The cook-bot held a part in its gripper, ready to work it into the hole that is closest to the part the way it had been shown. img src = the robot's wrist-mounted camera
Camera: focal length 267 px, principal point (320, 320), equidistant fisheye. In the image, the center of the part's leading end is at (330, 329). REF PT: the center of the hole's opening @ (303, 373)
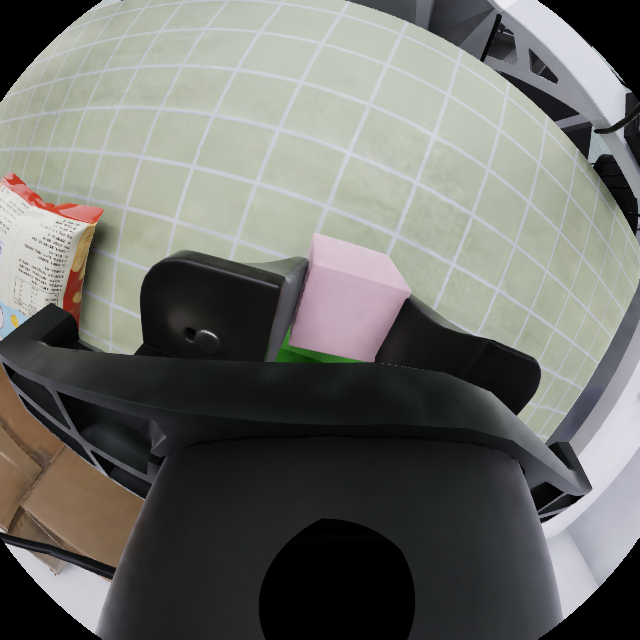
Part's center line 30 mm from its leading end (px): (354, 268)
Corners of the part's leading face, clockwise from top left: (293, 299), (361, 316), (373, 364), (287, 346)
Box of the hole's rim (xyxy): [258, 344, 342, 407]
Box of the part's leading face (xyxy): [287, 299, 373, 364]
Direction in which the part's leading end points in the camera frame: [-0.28, 0.79, 0.54]
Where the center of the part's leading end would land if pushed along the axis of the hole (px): (311, 373)
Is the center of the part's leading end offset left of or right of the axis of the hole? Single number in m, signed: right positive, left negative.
+0.0035
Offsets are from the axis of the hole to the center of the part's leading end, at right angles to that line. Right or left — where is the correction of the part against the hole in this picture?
Left
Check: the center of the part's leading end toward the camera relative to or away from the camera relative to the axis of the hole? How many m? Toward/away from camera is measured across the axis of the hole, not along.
Away, 0.0027 m
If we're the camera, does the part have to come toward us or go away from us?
toward us
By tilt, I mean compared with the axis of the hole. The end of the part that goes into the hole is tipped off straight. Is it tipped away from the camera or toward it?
away
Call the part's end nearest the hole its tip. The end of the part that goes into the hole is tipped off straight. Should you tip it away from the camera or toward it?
toward
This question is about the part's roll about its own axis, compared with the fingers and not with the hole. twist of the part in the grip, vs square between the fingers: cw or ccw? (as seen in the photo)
ccw
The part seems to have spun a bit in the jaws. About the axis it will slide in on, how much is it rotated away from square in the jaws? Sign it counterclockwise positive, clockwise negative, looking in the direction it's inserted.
6°
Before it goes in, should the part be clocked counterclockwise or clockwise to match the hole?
clockwise
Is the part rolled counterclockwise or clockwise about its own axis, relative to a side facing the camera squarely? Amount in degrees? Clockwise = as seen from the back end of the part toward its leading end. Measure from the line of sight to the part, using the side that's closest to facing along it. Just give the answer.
Counterclockwise, 15°
